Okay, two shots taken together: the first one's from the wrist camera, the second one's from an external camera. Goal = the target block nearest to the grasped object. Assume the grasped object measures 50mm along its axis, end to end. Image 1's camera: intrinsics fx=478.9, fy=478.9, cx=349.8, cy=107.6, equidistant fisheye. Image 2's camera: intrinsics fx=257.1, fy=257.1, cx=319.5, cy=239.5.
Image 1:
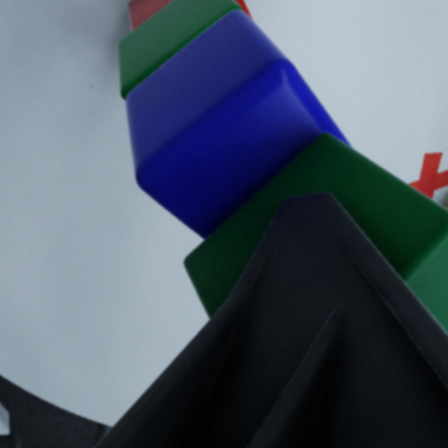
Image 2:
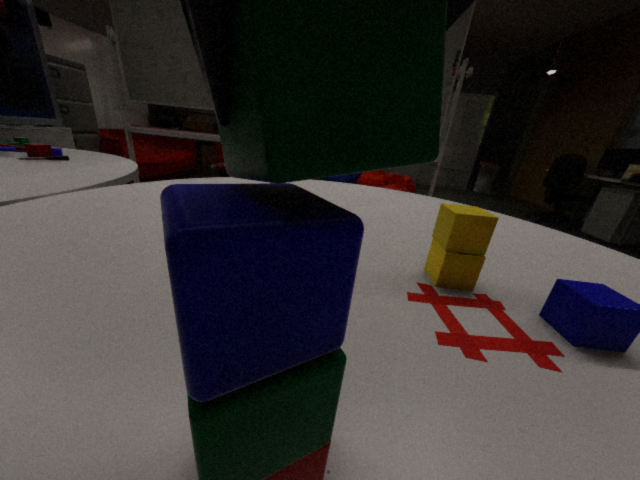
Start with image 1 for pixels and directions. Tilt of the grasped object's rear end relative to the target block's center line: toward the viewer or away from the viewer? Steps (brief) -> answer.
Leading end at (303, 247)
10 mm back along its center line: (319, 265)
If it were straight, that would be at (317, 271)
The difference has a component of 3.4 px toward the viewer
At about 2.29 px/mm, that's 3.4 / 2.29 = 1.5 mm
Its rear end leans asin(1.5 / 10) = 9° that way, so its leading end points away from the viewer
Final answer: toward

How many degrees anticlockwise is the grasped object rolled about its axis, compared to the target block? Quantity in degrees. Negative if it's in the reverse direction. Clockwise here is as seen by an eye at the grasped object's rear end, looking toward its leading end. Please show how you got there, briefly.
Across its leading end, its midline runs from (238, 305) to (366, 186)
Matched to the target block, that would run from (239, 306) to (366, 185)
So it's rolled about 1° clockwise
Final answer: -1

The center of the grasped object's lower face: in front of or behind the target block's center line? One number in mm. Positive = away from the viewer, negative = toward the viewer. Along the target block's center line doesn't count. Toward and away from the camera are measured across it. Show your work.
Image 1: leading end at (303, 247), target block at (263, 182)
Image 2: leading end at (321, 171), target block at (256, 197)
Let g be the gap along the axis, d the offset away from image 1's camera, and s the offset to the right in image 1
s ≈ 0.7 mm
In image 1 it looks 20.9 mm out along the axis: 0.65 g + 0.76 d = 20.9
In image 2 it looks 9.0 mm out along the axis: 0.97 g + 0.02 d + 0.24 s = 9.0
Solving: g = 8.7 mm, d = 20.1 mm
Final answer: 20.1

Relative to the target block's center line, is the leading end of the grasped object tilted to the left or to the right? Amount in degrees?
7° left
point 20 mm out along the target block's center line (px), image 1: (291, 232)
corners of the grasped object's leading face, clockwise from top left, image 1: (178, 259), (323, 127), (401, 233), (287, 340)
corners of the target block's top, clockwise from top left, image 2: (164, 182), (293, 181), (363, 214), (172, 231)
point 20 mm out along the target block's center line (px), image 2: (256, 125)
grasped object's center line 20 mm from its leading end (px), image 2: (315, 100)
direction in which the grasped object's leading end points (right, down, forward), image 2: [0.09, 0.95, 0.31]
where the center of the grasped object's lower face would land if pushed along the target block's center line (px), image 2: (318, 197)
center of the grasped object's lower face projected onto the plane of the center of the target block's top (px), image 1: (291, 227)

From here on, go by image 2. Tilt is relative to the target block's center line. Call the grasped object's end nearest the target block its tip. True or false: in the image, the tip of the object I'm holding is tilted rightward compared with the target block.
True

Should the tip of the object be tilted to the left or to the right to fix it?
The tip should be tilted to the left.

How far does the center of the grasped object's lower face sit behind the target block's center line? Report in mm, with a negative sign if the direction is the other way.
5.1
